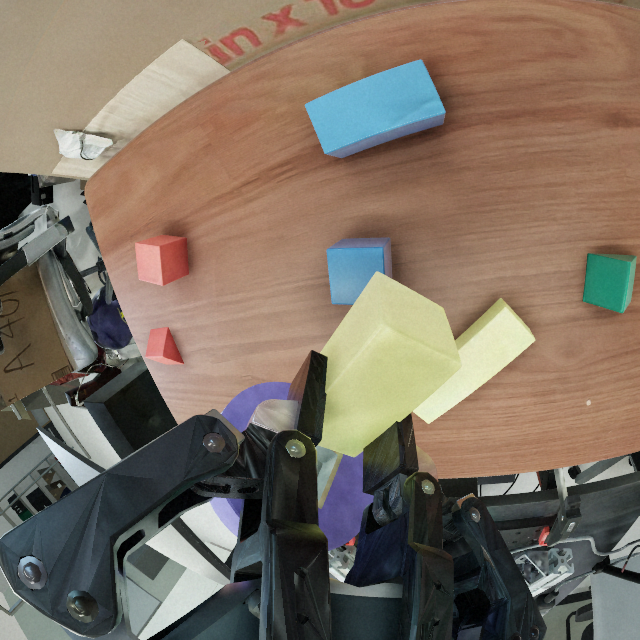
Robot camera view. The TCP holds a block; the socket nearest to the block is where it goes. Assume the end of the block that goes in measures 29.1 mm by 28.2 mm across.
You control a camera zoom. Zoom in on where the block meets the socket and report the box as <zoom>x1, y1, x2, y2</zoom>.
<zoom>200, 270, 500, 570</zoom>
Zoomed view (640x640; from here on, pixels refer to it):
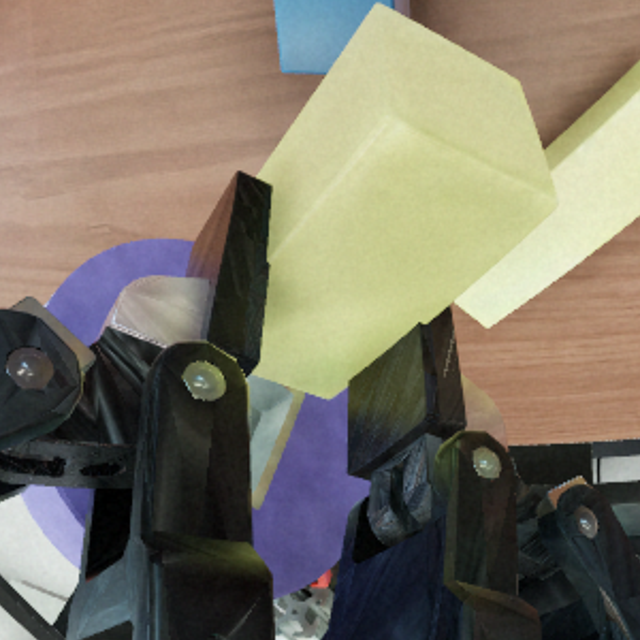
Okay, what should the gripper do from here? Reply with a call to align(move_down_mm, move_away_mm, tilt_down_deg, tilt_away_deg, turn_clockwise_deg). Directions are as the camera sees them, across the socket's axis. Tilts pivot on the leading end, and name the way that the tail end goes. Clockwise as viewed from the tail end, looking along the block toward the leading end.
align(9.8, 0.2, 5, 6, 16)
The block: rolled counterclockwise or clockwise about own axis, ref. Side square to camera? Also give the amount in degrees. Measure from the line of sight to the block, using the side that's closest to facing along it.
counterclockwise, 29°
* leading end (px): [270, 315]
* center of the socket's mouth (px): [224, 405]
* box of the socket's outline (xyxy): [141, 322, 294, 494]
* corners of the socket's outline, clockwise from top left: [198, 322], [294, 394], [253, 494], [141, 417]
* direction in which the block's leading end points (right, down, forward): [-0.44, 0.69, 0.58]
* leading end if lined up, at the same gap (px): [301, 355]
